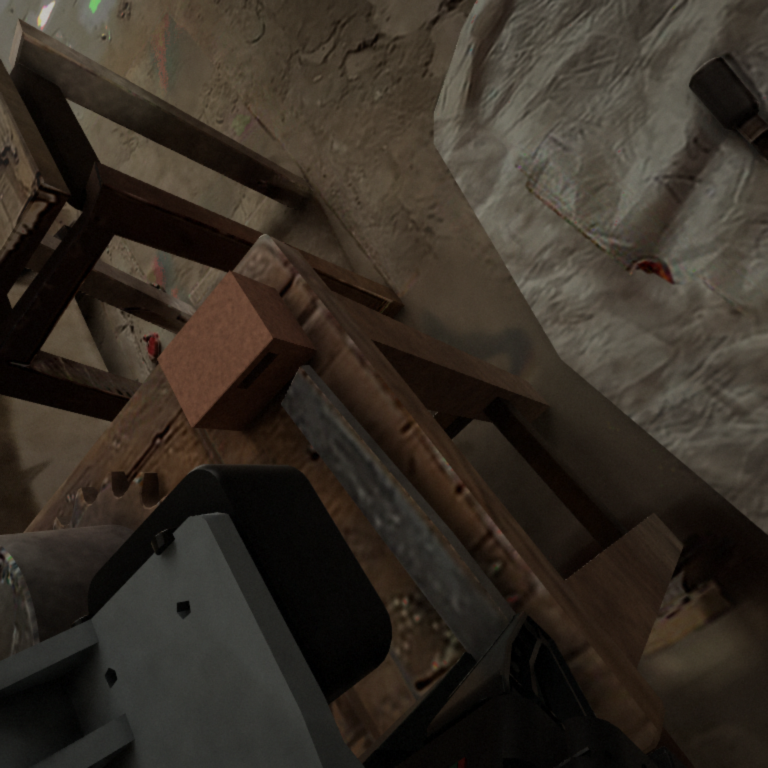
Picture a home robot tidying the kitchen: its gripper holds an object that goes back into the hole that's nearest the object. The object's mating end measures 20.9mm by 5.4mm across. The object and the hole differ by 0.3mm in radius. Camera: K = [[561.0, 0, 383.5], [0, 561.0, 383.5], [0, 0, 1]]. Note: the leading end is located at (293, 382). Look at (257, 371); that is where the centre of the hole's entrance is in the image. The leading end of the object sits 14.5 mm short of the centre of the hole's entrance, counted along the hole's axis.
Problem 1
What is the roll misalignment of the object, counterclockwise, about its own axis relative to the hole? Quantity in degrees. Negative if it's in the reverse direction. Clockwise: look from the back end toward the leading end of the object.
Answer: 14
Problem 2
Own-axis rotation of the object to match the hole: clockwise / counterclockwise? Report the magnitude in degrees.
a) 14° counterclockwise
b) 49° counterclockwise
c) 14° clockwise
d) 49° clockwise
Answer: c
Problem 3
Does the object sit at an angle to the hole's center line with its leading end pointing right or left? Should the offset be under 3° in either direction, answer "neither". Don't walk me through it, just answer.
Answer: left
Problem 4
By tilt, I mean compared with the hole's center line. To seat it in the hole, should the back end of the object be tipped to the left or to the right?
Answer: left
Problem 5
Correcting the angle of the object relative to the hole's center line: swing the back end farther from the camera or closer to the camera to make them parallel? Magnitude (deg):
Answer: closer, 1°
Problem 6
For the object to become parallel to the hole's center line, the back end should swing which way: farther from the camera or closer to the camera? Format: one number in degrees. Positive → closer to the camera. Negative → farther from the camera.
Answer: 1
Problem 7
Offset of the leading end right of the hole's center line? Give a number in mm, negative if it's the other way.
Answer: 10.0
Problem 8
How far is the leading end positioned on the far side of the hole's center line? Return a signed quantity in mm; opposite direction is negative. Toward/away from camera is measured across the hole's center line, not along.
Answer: -1.4
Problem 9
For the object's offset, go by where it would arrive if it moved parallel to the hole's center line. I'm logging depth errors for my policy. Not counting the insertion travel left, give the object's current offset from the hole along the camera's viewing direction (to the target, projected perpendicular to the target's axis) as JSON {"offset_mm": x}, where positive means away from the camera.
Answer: {"offset_mm": -1.4}
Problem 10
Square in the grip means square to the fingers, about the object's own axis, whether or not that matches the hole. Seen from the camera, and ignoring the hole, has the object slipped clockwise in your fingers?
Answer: No
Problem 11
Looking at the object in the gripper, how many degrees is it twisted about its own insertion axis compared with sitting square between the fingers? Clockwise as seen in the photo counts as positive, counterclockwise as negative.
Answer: -14°
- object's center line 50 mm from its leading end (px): (368, 476)
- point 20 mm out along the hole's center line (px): (279, 407)
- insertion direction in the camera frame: [-0.53, -0.74, 0.42]
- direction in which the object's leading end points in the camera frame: [-0.61, -0.69, 0.38]
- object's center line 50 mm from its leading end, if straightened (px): (357, 483)
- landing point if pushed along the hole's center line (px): (277, 357)
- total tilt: 6°
